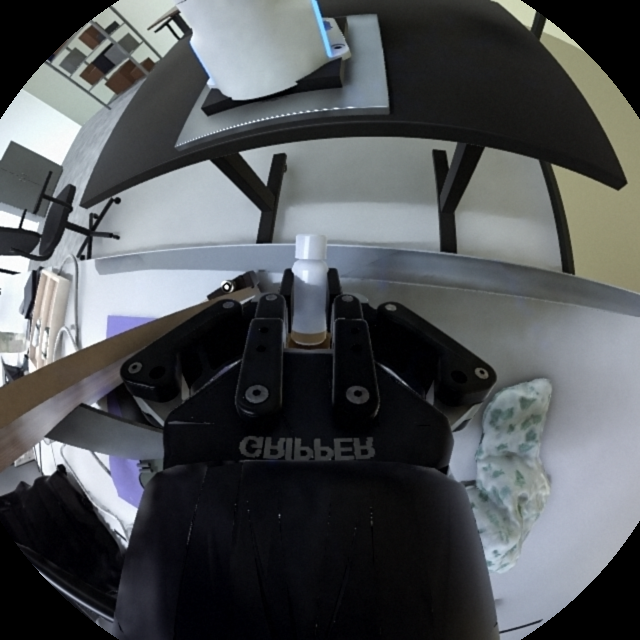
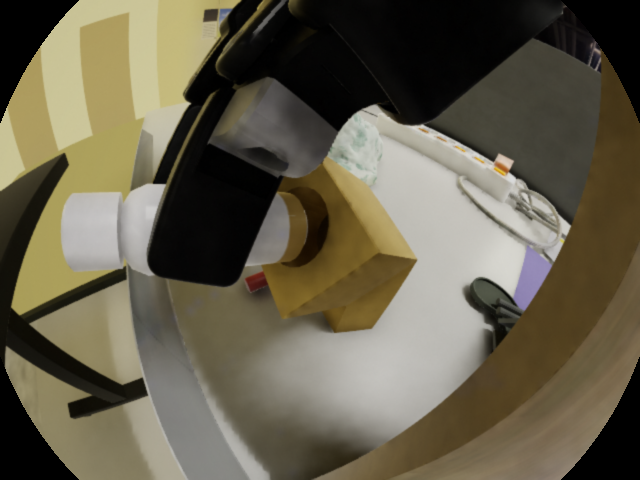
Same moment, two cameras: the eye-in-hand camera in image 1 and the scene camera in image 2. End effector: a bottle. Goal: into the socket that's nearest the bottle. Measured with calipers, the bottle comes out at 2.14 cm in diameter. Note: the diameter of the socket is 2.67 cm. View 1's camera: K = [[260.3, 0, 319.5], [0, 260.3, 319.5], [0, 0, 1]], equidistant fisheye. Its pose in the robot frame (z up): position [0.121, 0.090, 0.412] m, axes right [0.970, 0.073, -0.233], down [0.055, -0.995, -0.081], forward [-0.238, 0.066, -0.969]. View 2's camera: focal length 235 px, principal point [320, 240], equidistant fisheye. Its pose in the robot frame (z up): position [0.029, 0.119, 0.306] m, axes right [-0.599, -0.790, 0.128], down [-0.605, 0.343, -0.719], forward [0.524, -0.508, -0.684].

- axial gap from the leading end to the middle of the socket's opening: 0.23 cm
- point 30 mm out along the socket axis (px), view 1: [304, 299]
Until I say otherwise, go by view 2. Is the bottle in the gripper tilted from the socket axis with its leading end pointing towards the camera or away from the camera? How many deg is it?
9 degrees towards
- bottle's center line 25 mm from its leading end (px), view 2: [213, 228]
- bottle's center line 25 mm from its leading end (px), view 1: [309, 299]
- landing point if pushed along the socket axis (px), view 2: [294, 228]
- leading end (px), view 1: [308, 339]
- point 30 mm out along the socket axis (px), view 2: [212, 207]
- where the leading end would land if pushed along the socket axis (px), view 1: [308, 342]
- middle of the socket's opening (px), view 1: [309, 343]
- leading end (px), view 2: [289, 227]
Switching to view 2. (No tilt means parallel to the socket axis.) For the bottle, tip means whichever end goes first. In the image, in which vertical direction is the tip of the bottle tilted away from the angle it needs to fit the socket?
Up
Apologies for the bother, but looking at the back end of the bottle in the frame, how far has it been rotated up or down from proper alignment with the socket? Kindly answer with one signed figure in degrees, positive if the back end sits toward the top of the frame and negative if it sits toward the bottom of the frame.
-10°
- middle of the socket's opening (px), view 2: [294, 226]
